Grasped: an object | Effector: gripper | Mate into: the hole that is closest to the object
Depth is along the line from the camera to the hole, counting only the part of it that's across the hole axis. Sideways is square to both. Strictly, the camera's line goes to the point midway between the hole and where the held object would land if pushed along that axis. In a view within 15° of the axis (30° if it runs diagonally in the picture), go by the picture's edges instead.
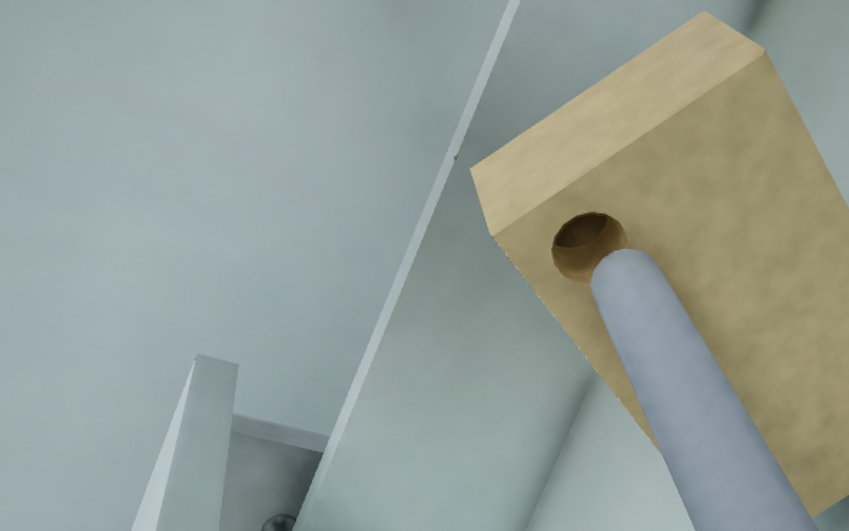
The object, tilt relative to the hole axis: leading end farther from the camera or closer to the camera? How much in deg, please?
Farther, 1°
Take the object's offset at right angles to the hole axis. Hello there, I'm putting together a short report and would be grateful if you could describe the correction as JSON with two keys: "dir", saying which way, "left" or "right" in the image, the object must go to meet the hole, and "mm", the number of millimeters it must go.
{"dir": "left", "mm": 3}
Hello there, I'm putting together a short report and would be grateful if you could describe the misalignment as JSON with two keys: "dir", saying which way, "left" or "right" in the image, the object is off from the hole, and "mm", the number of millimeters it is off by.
{"dir": "right", "mm": 3}
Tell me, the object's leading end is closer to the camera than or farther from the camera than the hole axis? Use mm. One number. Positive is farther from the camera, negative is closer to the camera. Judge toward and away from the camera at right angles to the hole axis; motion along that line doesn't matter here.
+4
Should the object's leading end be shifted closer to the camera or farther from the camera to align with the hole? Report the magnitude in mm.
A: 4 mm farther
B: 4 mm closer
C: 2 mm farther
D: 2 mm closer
B
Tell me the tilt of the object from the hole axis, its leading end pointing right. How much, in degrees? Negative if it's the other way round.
+1
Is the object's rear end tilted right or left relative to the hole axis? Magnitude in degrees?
Left, 1°
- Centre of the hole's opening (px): (590, 248)
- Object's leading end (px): (623, 276)
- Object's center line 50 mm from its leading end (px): (728, 478)
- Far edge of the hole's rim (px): (606, 278)
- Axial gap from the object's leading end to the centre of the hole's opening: 6 mm
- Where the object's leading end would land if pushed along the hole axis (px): (613, 258)
